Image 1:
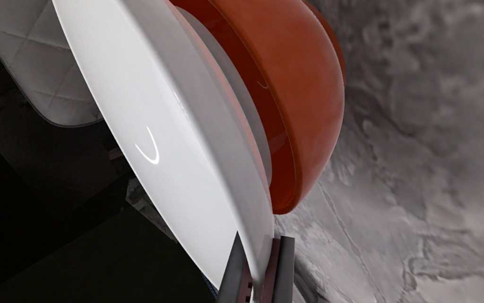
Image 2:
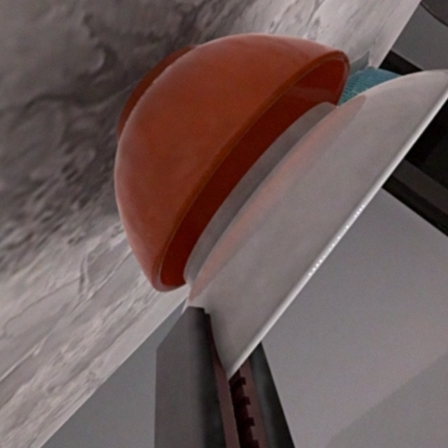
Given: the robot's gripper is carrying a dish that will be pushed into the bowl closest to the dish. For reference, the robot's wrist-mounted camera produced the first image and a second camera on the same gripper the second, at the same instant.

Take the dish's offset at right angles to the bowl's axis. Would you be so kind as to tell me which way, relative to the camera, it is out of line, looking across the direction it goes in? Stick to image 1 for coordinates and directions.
Toward the camera
